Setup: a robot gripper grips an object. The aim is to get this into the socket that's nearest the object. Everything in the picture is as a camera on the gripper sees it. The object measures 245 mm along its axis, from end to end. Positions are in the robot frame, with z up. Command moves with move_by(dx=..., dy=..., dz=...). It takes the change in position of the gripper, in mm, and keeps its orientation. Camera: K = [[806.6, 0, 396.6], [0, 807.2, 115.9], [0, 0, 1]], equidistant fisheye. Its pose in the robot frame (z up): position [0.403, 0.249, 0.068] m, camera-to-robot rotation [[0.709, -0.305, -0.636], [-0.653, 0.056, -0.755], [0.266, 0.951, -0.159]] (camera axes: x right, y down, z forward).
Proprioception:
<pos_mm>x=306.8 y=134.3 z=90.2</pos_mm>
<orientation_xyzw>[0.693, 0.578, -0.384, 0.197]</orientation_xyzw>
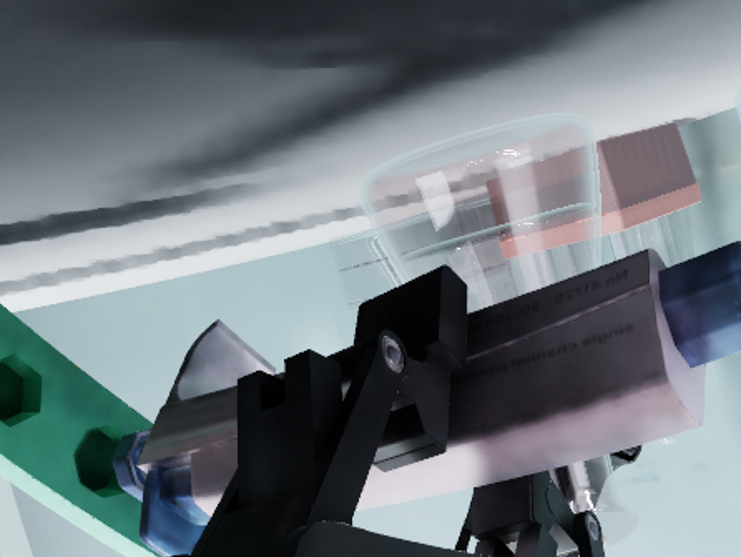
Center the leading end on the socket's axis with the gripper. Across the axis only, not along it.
move_by(dx=0.0, dy=1.6, dz=-1.1)
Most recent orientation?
[0.693, 0.578, -0.384, 0.197]
